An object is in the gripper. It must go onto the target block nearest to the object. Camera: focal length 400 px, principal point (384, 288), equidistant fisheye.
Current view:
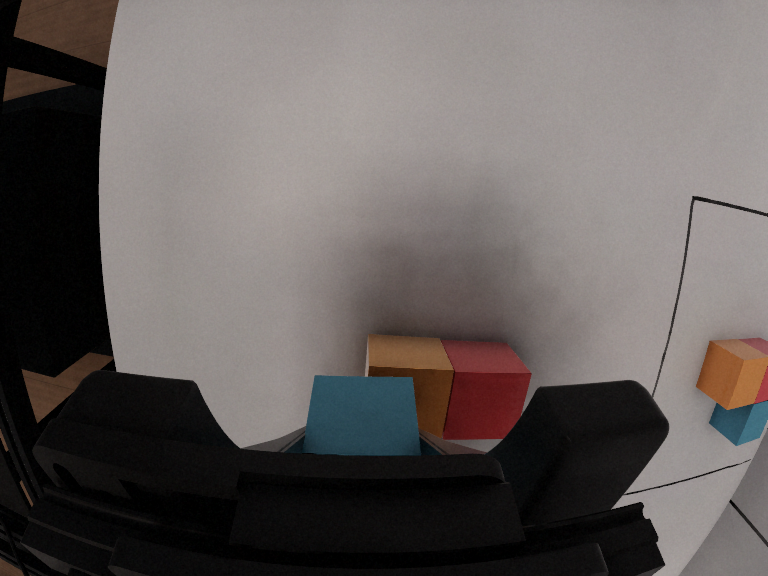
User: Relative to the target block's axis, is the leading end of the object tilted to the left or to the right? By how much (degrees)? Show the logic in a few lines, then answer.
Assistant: Leading end at (363, 409)
20 mm back along its center line: (362, 445)
If it were straight, that would be at (363, 436)
The difference has a component of 2.1 px to the left
At about 2.53 px/mm, that's 2.1 / 2.53 = 0.8 mm
Its back end leans asin(0.8 / 20) = 2° that way, so its leading end points to the right
Final answer: 2° right
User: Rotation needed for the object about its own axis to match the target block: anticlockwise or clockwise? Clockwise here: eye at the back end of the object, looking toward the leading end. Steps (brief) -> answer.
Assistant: Across its leading end, its midline runs from (317, 408) to (409, 409)
Matched to the target block, that would run from (317, 406) to (408, 411)
So it's rolled about 4° anticlockwise
Final answer: clockwise
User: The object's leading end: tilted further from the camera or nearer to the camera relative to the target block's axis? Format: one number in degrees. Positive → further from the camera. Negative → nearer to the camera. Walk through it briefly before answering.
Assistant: If it were straight, the object would be seen about 33° from end-on
It's seen about 47° from end-on
Its back end leans 47 - 33 = 14° further from the camera, so its leading end points nearer to the camera
Final answer: -14
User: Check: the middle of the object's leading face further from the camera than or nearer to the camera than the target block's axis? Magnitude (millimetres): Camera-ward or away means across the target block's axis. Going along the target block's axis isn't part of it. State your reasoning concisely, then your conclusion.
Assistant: Leading end at (363, 409), target block at (407, 404)
Gap along the axis ≈ 15.3 mm
Pushed straight on, it lands at (363, 392)
Its miss has a component of 16.7 px nearer to the camera
Scale that way ≈ 1.79 px/mm
Offset = 16.7 / 1.79 = 9.3 mm
Final answer: 9.3 mm nearer
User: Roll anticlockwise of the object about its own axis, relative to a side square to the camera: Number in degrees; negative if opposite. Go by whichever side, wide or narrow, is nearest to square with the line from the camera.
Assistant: 1
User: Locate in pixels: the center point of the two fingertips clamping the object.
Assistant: (359, 434)
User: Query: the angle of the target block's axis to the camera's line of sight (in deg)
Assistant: 32
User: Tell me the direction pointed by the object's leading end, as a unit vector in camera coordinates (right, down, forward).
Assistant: [-0.02, -0.49, 0.87]
